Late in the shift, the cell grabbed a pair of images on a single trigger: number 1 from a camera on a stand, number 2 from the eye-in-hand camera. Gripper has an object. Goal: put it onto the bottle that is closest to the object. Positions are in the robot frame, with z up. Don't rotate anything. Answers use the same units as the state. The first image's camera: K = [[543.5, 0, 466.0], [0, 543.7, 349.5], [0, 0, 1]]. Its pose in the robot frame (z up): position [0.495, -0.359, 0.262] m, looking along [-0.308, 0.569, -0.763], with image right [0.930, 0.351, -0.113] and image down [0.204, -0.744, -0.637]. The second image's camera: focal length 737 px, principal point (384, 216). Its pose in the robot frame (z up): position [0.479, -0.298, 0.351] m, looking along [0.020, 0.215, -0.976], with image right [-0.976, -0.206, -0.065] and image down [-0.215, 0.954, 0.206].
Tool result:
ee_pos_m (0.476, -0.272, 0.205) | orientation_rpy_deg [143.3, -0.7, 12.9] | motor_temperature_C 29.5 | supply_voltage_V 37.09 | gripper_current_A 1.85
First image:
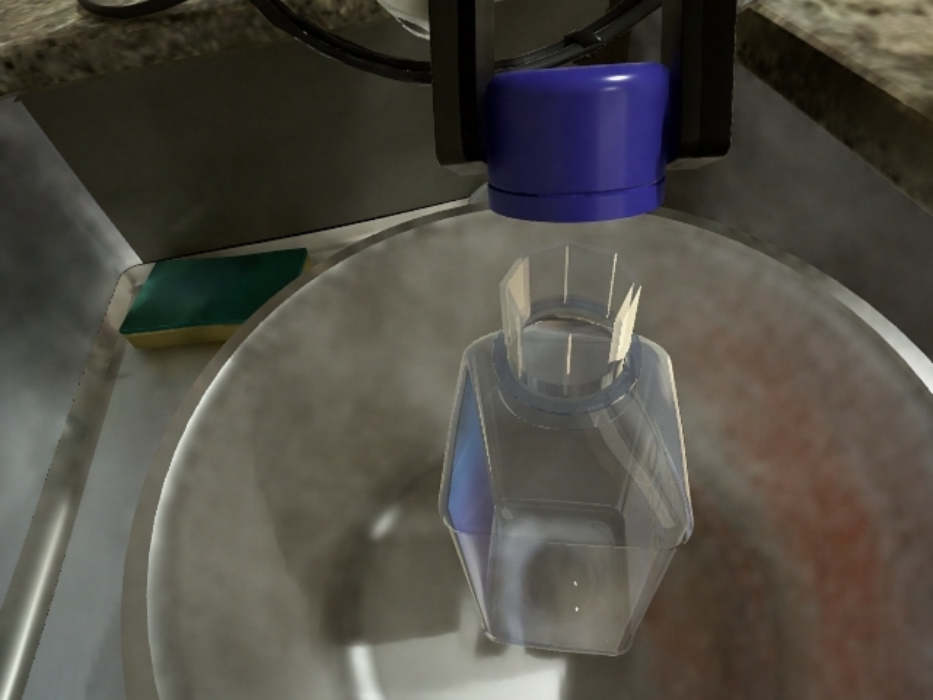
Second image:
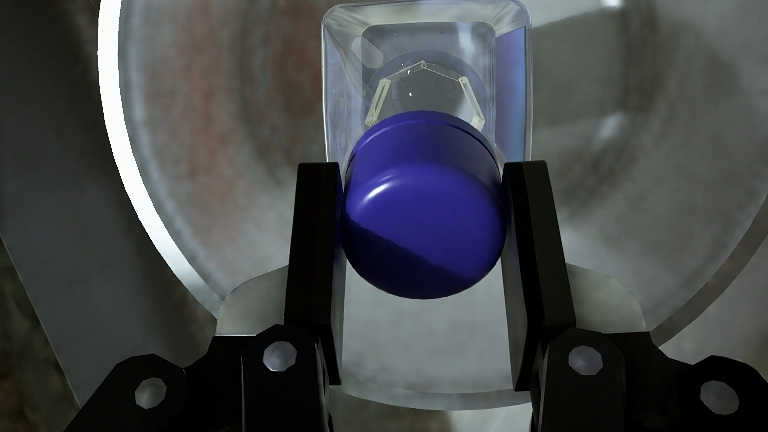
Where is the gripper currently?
(0.476, -0.272, 0.205)
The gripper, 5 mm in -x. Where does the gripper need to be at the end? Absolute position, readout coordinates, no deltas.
(0.471, -0.272, 0.205)
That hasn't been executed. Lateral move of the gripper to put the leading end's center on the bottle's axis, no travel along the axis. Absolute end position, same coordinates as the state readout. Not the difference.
(0.478, -0.283, 0.205)
